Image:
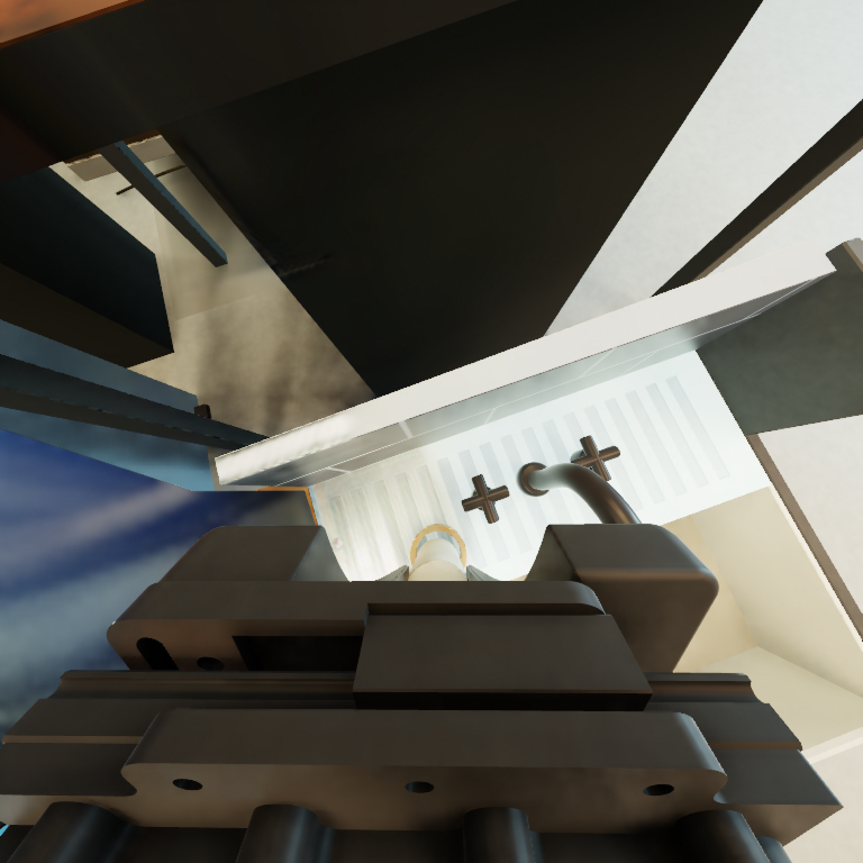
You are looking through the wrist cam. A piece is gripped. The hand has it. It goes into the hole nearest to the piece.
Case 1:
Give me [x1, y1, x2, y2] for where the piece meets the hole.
[380, 500, 500, 620]
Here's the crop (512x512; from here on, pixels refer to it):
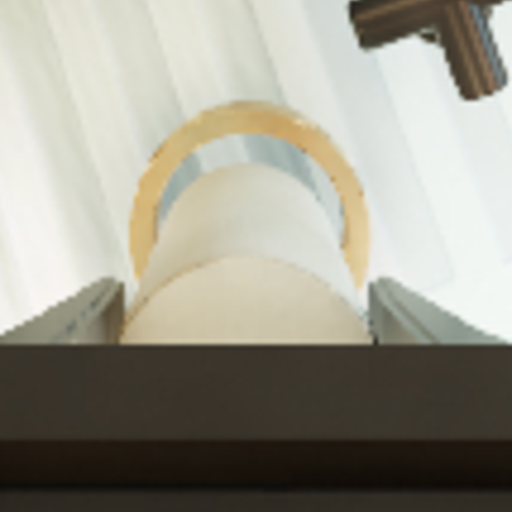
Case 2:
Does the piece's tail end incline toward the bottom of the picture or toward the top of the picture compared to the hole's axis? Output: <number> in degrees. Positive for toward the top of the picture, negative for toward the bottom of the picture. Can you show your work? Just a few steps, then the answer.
Leading end at [247, 256]
50 mm back along its center line: [247, 325]
If it were straight, that would be at [241, 345]
The difference has a component of 19.1 px toward the top of the picture
At about 8.45 px/mm, that's 19.1 / 8.45 = 2.3 mm
Its tail end leans asin(2.3 / 50) = 3° that way, so its leading end points toward the bottom of the picture
Answer: 3
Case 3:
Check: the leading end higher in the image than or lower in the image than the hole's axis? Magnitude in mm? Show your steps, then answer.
Leading end at [247, 256], hole at [249, 235]
Gap along the axis ≈ 1.4 mm
Pushed straight in, it lands at [247, 254]
Its miss has a component of 18.4 px toward the bottom of the picture
Scale that way ≈ 6.38 px/mm
Offset = 18.4 / 6.38 = 2.9 mm
Answer: Lower, 2.9 mm
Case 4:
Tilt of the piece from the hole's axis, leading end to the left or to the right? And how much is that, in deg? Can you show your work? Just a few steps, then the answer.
Leading end at [247, 256]
50 mm back along its center line: [247, 325]
If it were straight, that would be at [241, 345]
The difference has a component of 6.1 px to the right
At about 7.87 px/mm, that's 6.1 / 7.87 = 0.8 mm
Its tail end leans asin(0.8 / 50) = 1° that way, so its leading end points to the left
Answer: Left, 1°
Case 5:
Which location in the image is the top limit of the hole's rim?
[249, 133]
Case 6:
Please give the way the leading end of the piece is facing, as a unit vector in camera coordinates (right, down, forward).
[0.02, 0.24, 0.97]
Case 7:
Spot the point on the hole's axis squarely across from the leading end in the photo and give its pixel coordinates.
[249, 237]
